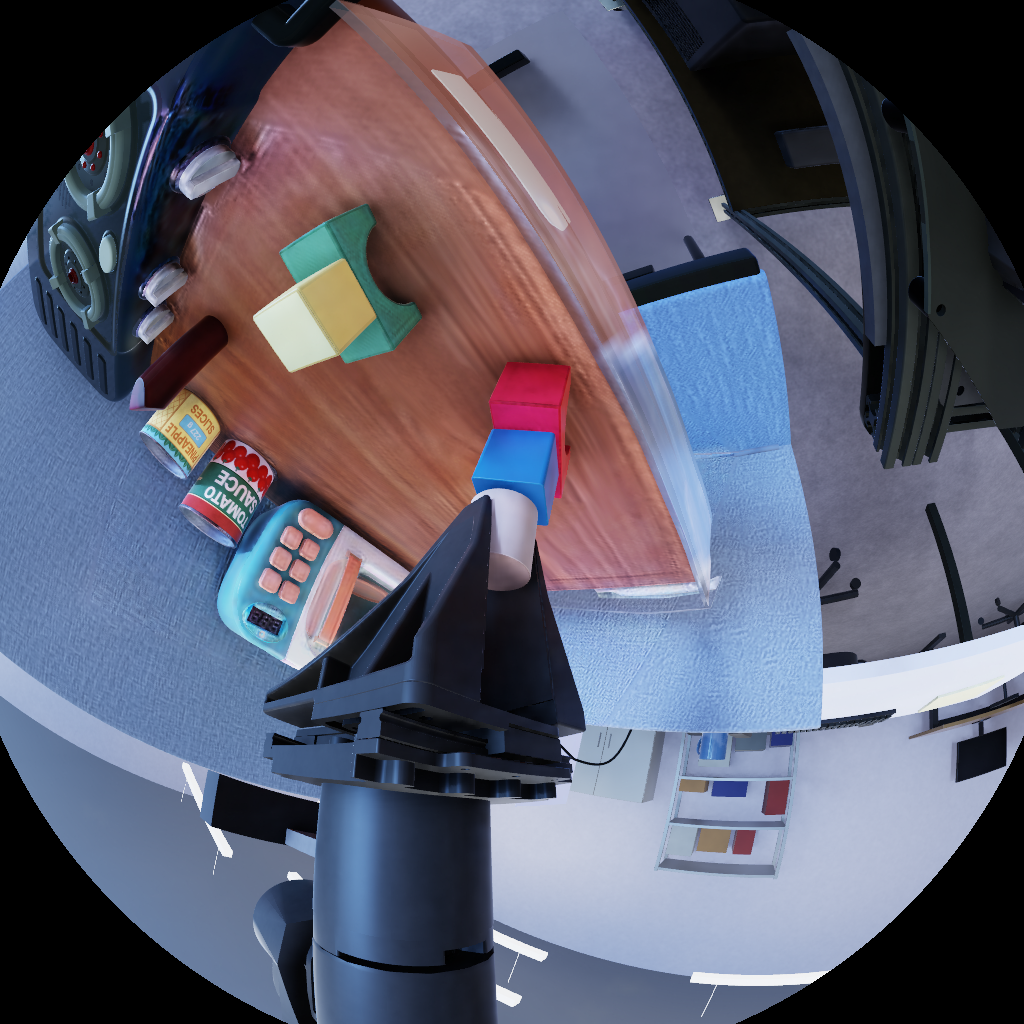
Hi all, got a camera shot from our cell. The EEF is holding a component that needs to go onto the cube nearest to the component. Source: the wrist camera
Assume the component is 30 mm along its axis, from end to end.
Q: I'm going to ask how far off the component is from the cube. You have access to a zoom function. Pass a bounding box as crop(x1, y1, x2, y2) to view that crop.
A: crop(440, 460, 590, 610)
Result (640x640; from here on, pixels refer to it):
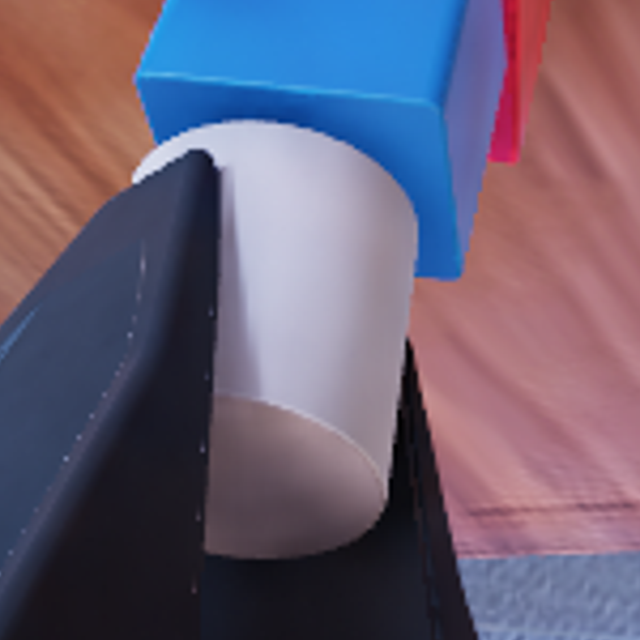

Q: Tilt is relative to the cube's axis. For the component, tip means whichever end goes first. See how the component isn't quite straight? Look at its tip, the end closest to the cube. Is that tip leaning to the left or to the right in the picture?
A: Left

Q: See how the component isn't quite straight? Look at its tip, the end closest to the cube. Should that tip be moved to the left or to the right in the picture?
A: Right

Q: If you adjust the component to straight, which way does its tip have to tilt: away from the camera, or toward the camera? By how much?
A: Toward the camera, 6 degrees

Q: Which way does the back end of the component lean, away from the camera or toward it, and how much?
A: Toward the camera, 6 degrees.

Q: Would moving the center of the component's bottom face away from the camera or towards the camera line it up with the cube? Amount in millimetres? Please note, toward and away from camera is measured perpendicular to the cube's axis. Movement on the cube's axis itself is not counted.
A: Towards, 2.9 mm

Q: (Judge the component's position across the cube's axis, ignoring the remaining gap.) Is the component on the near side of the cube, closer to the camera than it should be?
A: No
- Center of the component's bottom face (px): [273, 219]
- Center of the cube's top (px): [304, 184]
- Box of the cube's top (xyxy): [129, 73, 464, 285]
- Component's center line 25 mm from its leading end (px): [231, 435]
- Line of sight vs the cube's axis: 56°
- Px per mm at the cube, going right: 10.3
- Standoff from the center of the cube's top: 3.1 mm
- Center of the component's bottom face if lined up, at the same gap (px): [296, 209]
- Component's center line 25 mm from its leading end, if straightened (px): [203, 442]
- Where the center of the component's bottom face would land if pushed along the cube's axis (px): [281, 194]
